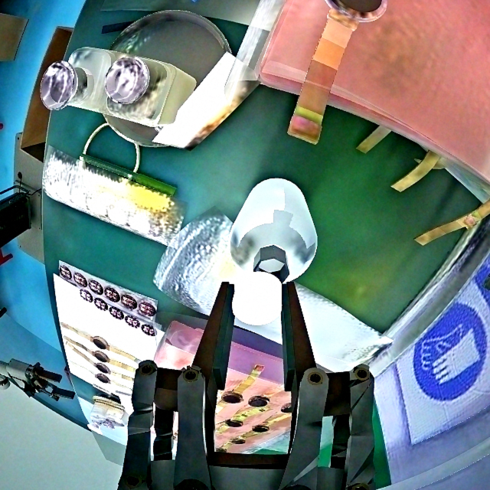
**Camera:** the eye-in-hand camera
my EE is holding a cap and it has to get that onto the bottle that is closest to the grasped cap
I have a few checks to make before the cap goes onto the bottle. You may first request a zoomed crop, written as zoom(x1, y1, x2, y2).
zoom(200, 230, 300, 330)
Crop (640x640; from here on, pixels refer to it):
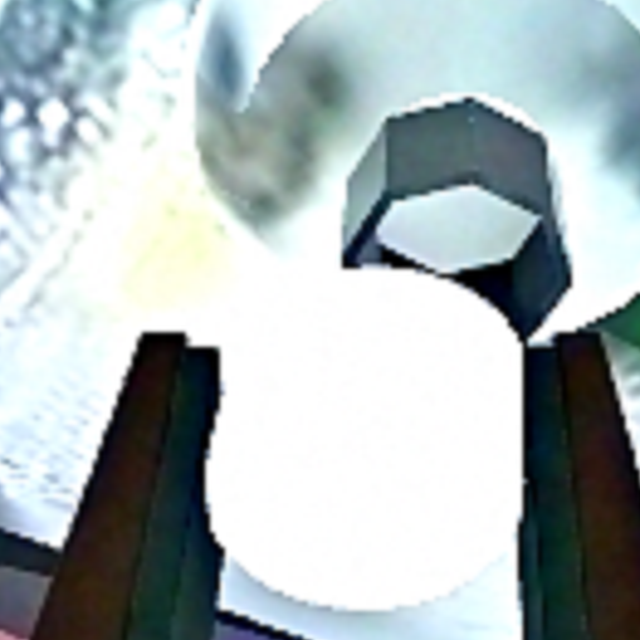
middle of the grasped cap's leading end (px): (378, 378)
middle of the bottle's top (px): (458, 270)
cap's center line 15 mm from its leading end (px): (372, 497)
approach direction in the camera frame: [0.08, -0.47, 0.88]
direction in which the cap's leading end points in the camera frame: [0.07, -0.57, 0.82]
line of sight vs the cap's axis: 45 degrees
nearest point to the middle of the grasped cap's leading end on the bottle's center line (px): (460, 345)
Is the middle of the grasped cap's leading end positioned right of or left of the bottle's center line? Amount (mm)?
left, 7.6 mm
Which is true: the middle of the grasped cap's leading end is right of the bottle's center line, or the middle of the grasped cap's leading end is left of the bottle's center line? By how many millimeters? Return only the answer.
left, 7.6 mm
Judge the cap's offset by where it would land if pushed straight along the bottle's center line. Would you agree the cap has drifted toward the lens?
No
